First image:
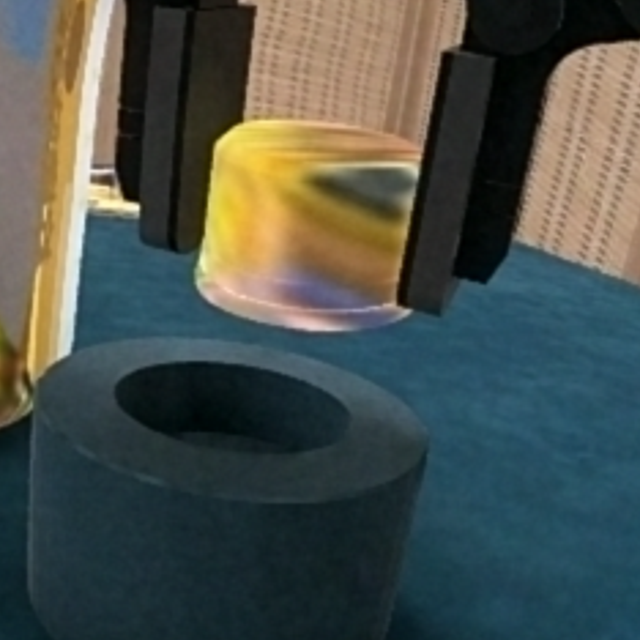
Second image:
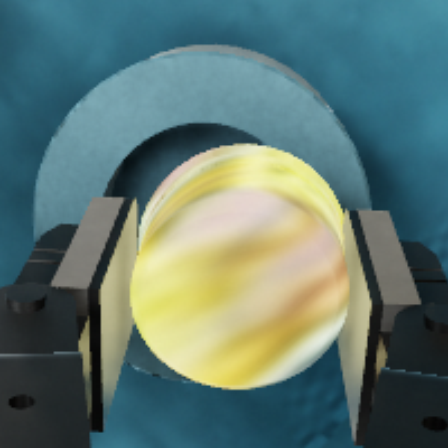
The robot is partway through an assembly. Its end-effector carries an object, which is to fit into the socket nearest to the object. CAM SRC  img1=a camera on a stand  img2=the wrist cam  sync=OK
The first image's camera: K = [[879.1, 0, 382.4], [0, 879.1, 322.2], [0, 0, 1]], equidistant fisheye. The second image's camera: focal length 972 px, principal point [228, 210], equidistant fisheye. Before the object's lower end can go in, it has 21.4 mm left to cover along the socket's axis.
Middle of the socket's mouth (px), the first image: [234, 402]
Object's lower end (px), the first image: [306, 286]
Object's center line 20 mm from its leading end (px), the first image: [322, 164]
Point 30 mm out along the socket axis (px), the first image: [261, 224]
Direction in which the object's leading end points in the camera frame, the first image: [-0.15, 0.90, 0.40]
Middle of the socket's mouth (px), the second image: [200, 224]
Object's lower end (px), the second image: [241, 240]
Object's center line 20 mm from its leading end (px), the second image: [238, 291]
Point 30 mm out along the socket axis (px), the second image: [188, 264]
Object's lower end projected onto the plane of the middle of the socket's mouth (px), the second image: [244, 214]
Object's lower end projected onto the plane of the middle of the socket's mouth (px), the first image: [285, 411]
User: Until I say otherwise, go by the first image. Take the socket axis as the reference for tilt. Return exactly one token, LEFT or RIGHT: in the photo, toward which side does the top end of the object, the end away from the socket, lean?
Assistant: LEFT
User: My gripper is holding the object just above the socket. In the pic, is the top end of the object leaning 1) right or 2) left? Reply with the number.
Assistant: 2
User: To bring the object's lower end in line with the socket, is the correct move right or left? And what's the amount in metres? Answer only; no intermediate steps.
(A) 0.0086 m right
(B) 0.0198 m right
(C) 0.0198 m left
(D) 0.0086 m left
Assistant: D
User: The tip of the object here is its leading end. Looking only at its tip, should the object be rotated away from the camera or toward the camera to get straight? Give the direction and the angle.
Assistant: Toward the camera, 9°
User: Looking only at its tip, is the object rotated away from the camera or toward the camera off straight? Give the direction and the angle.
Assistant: Away from the camera, 9°
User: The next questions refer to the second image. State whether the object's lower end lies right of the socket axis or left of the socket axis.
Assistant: Right
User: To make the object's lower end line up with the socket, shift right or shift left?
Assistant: Left
